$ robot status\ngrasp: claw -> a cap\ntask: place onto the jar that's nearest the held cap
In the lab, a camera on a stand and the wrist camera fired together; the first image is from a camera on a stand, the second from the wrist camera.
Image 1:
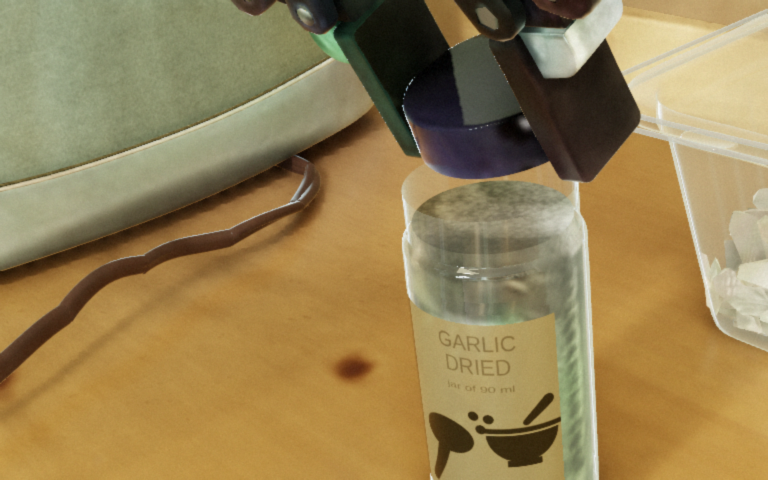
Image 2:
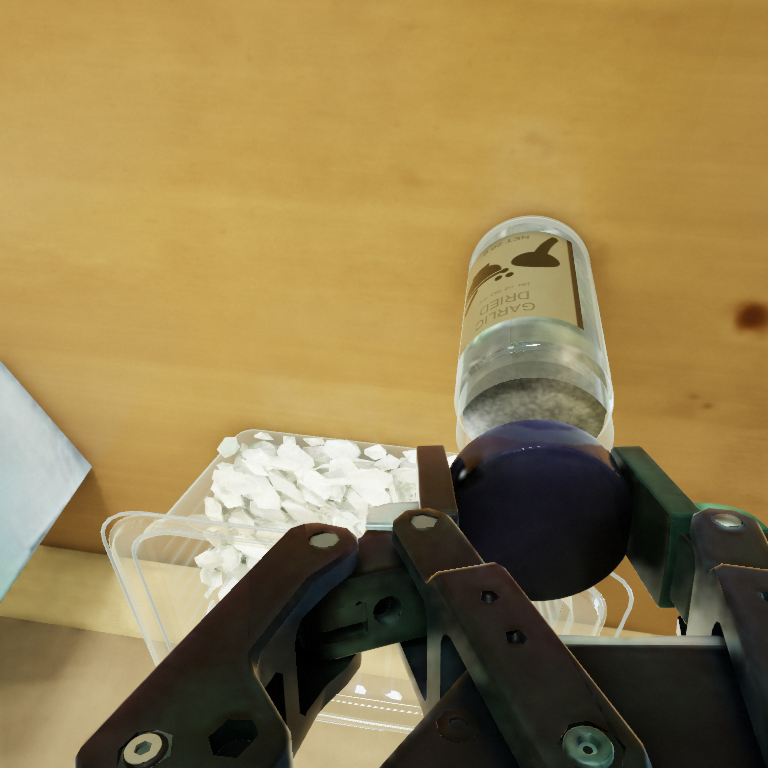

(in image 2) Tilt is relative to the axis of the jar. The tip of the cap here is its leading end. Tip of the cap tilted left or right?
Left
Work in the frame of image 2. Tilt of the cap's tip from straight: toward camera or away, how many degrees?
Away, 13.5°
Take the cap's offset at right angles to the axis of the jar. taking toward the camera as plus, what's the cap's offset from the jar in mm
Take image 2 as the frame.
-10.1 mm
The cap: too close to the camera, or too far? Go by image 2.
Too far
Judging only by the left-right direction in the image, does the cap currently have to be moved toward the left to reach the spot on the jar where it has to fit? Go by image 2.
No
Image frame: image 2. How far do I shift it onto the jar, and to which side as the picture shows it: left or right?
0.8 mm to the right
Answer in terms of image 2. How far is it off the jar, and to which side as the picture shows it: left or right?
0.8 mm to the left
